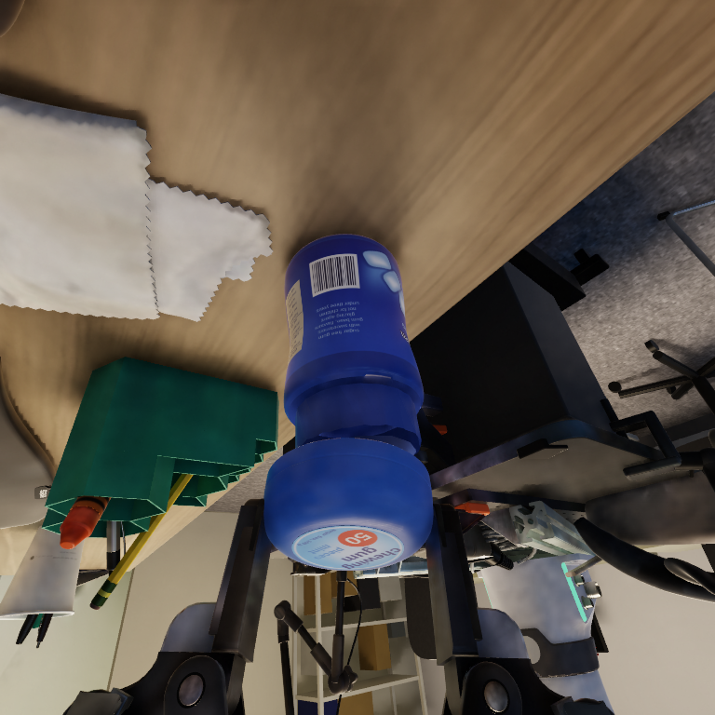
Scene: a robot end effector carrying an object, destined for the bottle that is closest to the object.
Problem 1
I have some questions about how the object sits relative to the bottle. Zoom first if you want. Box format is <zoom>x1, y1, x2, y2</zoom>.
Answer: <zoom>210, 320, 470, 580</zoom>
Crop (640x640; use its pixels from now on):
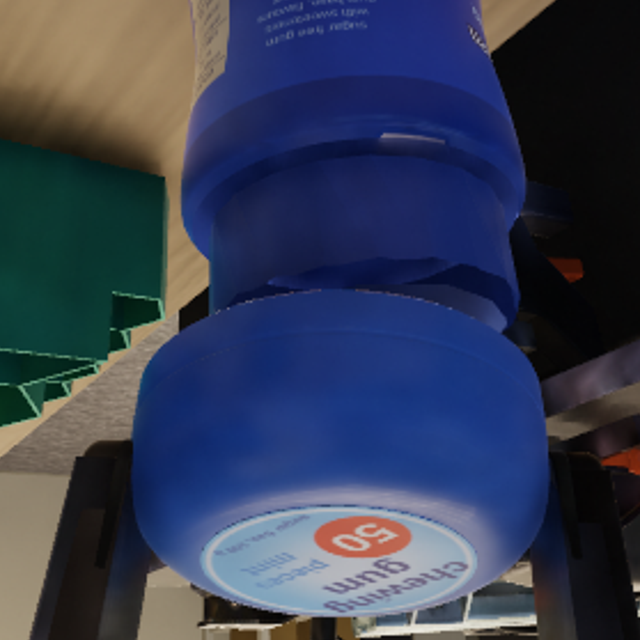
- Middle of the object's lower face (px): (341, 401)
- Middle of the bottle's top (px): (368, 339)
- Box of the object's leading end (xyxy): [139, 287, 539, 485]
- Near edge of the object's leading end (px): (331, 286)
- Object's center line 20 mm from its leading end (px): (341, 555)
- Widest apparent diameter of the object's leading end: 400 px
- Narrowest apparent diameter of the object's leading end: 199 px
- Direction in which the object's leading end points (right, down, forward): [-0.01, -0.69, 0.72]
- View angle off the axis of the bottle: 70°
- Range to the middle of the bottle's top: 14.9 cm

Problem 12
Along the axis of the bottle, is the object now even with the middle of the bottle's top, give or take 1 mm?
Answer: No
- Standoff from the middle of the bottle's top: 12.1 mm
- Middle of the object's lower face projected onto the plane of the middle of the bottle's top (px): (334, 316)

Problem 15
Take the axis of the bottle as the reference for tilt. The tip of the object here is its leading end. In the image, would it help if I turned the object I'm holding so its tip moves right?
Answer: No

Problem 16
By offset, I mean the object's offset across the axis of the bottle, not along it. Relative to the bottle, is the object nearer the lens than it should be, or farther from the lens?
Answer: Nearer

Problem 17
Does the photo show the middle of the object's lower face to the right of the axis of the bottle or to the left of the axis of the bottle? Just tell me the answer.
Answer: Left

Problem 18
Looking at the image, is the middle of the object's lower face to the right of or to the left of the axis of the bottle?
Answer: Left

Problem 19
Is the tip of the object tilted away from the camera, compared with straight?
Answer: Yes

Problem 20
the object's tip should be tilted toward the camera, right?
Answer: yes
